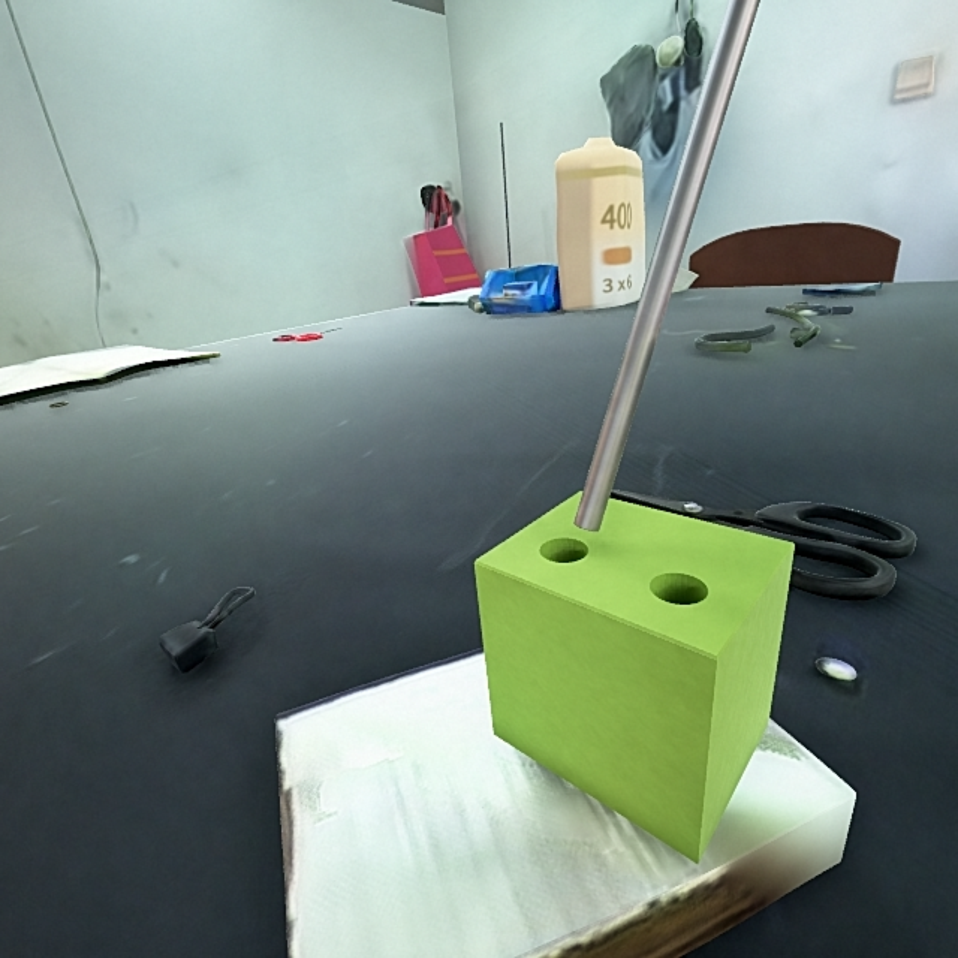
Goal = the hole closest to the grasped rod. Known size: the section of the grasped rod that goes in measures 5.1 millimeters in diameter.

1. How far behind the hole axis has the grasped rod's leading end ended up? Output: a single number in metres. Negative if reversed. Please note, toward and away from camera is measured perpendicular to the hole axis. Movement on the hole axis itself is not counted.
+0.0031
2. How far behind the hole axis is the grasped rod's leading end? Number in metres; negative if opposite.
+0.0031
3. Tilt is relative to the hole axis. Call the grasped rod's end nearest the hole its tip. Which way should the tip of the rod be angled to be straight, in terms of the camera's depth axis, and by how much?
Away from the camera, 16°
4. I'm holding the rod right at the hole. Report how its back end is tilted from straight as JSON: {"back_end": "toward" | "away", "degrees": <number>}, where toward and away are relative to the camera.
{"back_end": "away", "degrees": 16}
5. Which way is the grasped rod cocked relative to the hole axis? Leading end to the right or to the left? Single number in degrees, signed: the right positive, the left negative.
-18
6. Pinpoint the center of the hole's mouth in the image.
(563, 549)
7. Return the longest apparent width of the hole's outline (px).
49 px
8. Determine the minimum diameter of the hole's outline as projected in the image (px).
25 px
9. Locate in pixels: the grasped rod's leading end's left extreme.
(573, 523)
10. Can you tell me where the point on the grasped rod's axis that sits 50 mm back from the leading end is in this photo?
(667, 259)
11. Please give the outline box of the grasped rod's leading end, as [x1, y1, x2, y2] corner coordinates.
[573, 522, 599, 532]
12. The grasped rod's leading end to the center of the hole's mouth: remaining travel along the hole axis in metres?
0.0030 m
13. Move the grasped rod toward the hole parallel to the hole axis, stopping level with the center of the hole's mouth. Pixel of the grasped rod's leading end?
(586, 541)
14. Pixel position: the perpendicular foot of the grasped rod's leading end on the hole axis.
(563, 535)
